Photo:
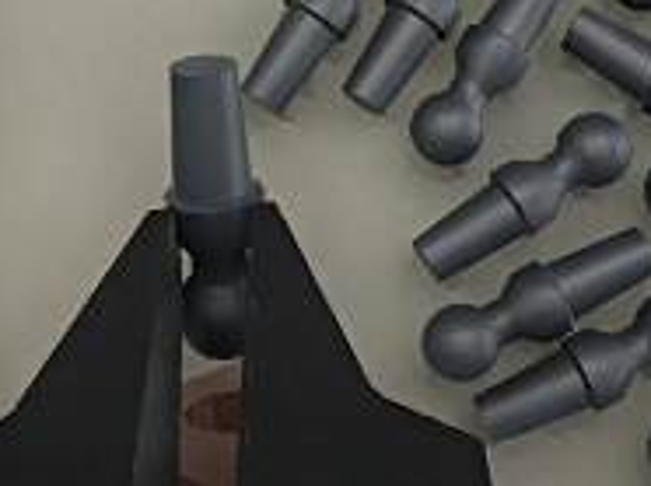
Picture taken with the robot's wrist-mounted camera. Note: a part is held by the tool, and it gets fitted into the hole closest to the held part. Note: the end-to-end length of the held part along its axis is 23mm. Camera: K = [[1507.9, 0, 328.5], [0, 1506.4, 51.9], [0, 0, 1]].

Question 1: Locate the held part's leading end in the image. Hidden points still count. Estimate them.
(227,354)

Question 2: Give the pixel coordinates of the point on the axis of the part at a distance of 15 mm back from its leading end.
(212,170)

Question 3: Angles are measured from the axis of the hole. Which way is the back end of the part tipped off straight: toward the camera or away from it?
The back end is tipped toward the camera.

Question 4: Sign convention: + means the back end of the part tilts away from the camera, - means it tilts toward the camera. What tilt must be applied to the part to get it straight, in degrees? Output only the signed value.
+11

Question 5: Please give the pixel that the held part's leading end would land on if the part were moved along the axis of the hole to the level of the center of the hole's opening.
(231,413)

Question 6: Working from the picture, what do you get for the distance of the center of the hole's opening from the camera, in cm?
11.7 cm

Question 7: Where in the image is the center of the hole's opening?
(237,410)

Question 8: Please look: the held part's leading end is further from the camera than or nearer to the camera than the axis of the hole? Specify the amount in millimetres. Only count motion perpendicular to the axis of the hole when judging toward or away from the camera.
0.4 mm nearer

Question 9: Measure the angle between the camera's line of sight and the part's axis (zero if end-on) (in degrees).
60

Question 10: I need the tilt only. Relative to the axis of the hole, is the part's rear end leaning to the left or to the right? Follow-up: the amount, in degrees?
1° left

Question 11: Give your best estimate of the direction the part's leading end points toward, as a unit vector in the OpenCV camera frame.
[0.05, 0.94, 0.33]
